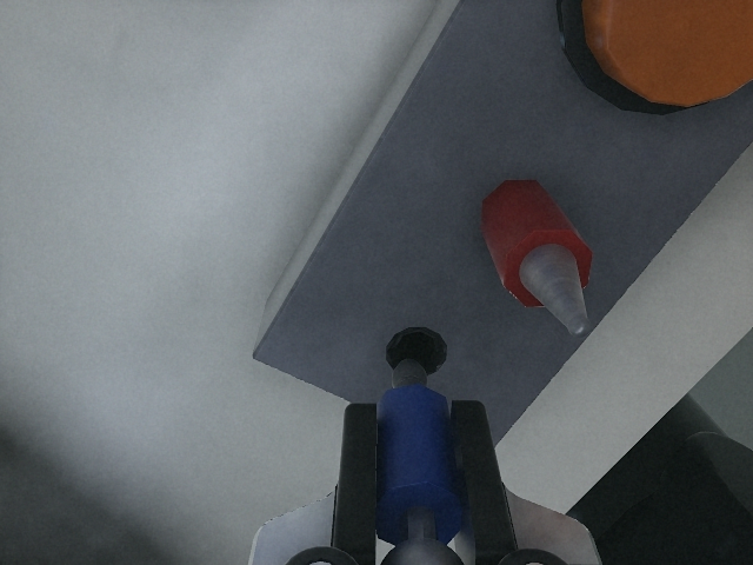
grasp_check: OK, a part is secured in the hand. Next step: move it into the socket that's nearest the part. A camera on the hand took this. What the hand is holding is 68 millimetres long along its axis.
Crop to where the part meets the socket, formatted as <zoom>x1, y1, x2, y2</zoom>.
<zoom>290, 290, 460, 460</zoom>
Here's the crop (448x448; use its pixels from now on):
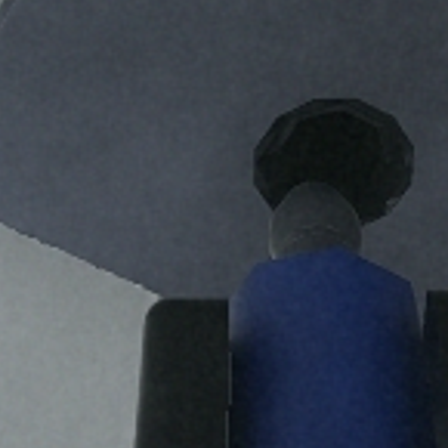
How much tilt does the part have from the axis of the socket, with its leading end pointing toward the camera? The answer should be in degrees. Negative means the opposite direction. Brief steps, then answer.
Leading end at (312, 202)
30 mm back along its center line: (327, 434)
If it were straight, that would be at (337, 434)
The difference has a component of 1.1 px toward the camera
At about 10.31 px/mm, that's 1.1 / 10.31 = 0.1 mm
Its back end leans asin(0.1 / 30) = 0° that way
Final answer: 0
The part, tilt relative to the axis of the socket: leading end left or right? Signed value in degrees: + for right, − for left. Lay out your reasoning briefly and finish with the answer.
Leading end at (312, 202)
30 mm back along its center line: (327, 434)
If it were straight, that would be at (337, 434)
The difference has a component of 10.0 px left
At about 13.48 px/mm, that's 10.0 / 13.48 = 0.7 mm
Its back end leans asin(0.7 / 30) = 1° that way, so its leading end points right
Final answer: 1
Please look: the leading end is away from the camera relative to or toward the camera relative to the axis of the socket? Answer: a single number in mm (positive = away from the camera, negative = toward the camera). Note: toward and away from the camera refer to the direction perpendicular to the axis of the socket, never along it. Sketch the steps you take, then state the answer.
Leading end at (312, 202), socket at (333, 166)
Gap along the axis ≈ 8.5 mm
Pushed straight in, it lands at (307, 150)
Its miss has a component of 18.4 px toward the camera
Scale that way ≈ 8.91 px/mm
Offset = 18.4 / 8.91 = 2.1 mm
Final answer: -2.1
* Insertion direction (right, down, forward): [-0.02, -0.46, 0.89]
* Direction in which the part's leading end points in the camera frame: [0.01, -0.46, 0.89]
